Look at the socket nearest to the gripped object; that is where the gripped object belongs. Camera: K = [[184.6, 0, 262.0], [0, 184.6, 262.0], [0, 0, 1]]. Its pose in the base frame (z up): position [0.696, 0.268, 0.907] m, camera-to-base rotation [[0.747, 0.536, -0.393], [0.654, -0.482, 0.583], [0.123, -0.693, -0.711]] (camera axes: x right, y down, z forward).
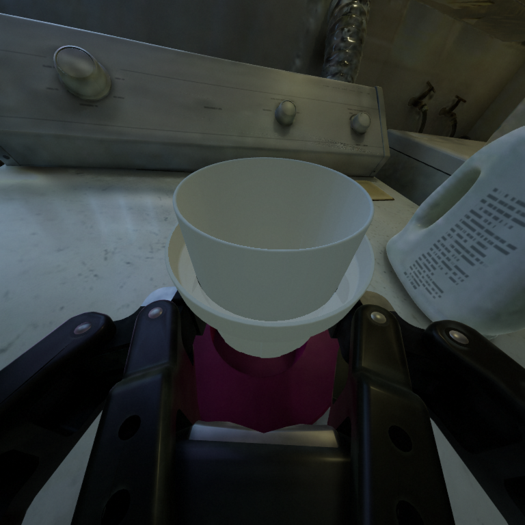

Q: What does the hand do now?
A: Tilt the gripped object's tail end 5 deg to the right, pivoting on its bottom. Shift the gripped object 4.5 mm further from the camera. Then slide it straight in.
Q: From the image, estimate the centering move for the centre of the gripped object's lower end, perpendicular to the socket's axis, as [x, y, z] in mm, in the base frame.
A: [-2.2, 4.0, 0.0]
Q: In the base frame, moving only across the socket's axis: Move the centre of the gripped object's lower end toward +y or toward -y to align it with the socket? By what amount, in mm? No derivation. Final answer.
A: +y, 4.0 mm
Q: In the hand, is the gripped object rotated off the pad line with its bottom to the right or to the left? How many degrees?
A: Left, 2 deg
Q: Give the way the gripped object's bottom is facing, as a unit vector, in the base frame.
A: [0.07, 0.06, -1.00]
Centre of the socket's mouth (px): (260, 320)
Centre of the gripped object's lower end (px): (264, 302)
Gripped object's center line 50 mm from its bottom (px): (270, 228)
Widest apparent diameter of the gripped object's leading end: 106 px
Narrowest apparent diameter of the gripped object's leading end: 93 px
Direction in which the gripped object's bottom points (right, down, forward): [-0.03, 0.70, 0.72]
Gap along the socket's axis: 30.1 mm
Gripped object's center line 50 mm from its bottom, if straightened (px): (283, 228)
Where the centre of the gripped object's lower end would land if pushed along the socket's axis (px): (259, 326)
